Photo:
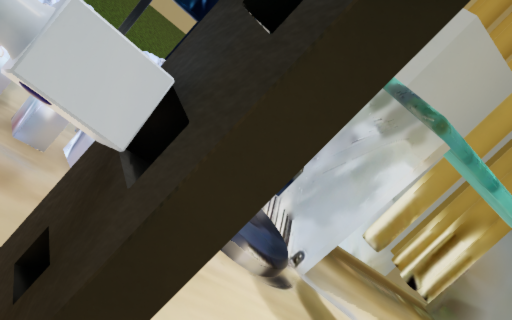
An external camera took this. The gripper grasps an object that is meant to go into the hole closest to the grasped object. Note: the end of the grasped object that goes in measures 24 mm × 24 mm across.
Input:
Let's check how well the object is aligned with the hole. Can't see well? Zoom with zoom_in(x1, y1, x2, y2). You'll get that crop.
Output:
zoom_in(0, 0, 260, 260)
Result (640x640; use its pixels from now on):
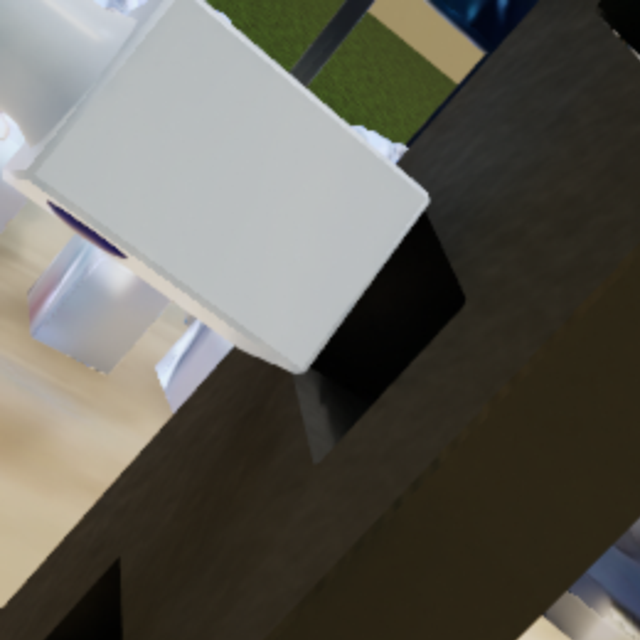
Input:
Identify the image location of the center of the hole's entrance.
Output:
[370, 328]
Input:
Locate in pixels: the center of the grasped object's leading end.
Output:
[334, 278]
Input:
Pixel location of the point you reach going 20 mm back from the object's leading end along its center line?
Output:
[189, 165]
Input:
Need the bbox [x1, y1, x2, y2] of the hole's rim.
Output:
[287, 201, 467, 467]
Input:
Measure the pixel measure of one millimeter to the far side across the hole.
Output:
3.8
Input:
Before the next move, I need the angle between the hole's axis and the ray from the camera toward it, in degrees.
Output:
64.7
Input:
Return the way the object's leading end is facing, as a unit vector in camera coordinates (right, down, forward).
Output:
[0.67, 0.56, 0.48]
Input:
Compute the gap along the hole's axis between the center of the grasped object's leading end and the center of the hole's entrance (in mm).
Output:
5.0
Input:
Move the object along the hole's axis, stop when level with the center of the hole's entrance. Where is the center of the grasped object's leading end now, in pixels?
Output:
[368, 301]
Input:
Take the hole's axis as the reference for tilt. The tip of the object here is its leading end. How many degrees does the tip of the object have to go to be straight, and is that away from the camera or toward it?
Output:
6.5°, away from the camera
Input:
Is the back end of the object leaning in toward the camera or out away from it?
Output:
away
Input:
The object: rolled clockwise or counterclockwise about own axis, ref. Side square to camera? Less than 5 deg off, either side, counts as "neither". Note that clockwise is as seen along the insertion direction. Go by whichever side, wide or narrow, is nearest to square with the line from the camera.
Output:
counterclockwise
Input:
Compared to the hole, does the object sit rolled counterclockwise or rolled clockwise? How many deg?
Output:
24.3 deg counterclockwise
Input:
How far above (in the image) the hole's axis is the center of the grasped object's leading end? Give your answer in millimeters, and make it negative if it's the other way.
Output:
+2.4
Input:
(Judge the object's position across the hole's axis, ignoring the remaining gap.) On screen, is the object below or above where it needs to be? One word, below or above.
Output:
above
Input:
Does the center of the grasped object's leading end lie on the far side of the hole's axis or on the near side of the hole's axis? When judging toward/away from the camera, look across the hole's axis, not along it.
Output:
far side
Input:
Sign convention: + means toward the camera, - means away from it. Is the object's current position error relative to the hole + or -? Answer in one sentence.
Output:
The error is -.
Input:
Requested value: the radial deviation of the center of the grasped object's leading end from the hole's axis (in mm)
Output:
5.0
